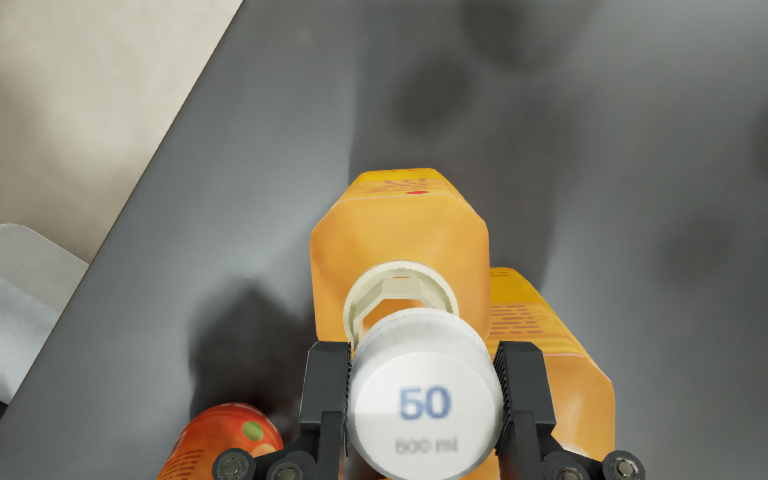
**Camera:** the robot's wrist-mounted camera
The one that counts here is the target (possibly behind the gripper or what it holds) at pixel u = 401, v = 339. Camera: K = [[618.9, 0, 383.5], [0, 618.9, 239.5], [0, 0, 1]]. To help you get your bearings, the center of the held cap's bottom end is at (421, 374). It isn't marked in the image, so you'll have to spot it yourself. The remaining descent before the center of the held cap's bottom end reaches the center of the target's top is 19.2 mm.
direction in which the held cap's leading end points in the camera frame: [0.02, -0.19, 0.98]
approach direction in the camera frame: [0.03, -0.18, 0.98]
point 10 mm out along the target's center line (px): (401, 353)
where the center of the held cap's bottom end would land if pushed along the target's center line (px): (418, 345)
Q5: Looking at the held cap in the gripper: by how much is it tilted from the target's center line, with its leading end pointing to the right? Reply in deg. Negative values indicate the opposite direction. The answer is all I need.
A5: -0.2
